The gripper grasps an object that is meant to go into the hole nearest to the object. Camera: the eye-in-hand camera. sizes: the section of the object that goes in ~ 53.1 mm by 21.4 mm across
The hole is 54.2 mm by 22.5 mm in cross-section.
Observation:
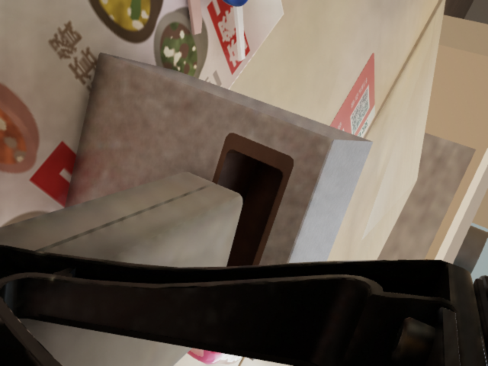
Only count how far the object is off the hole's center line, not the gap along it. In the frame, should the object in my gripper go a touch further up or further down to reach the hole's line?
up
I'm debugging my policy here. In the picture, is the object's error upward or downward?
Downward
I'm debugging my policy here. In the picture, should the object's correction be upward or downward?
Upward
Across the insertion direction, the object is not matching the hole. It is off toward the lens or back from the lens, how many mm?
Back from the lens, 6 mm.
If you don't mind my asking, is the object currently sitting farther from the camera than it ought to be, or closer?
farther
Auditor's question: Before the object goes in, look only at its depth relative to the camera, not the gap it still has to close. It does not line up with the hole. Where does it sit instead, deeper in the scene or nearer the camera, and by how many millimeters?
Deeper in the scene, 6 mm
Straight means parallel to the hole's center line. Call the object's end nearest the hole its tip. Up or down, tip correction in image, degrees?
Down 8°
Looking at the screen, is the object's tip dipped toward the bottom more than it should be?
No
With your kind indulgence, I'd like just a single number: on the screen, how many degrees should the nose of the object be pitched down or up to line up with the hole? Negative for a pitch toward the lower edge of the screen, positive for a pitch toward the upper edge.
-8°
